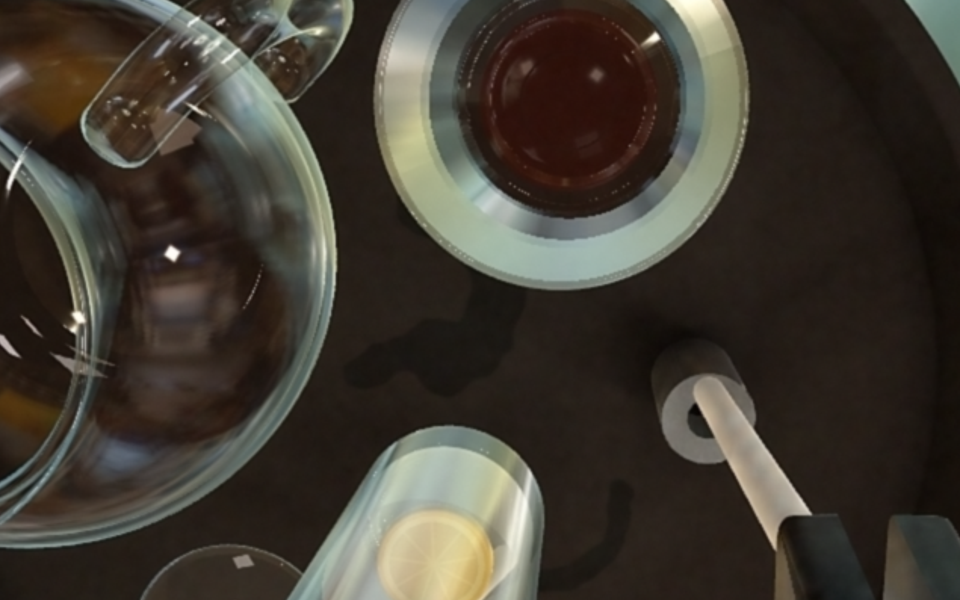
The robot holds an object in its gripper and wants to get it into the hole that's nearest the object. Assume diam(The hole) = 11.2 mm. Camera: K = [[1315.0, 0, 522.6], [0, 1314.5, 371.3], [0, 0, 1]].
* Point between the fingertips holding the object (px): x=857, y=586
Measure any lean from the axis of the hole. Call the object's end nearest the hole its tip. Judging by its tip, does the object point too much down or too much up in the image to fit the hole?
down
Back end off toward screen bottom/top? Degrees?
Toward screen top, 3.6°
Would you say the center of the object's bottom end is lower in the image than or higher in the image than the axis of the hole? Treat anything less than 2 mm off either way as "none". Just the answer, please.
Higher
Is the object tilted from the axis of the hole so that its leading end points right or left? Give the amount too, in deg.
Left, 0.3°
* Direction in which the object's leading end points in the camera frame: [0.04, -0.15, 0.99]
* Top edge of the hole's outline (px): x=708, y=398
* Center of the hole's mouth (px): x=708, y=418
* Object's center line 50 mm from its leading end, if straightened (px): x=729, y=442
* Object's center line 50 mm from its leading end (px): x=731, y=429
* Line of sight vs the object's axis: 11.3°
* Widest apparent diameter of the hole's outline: 42 px
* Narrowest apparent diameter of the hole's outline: 40 px
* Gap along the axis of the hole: 7 mm
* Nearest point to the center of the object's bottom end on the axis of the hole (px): x=710, y=425
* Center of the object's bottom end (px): x=708, y=391
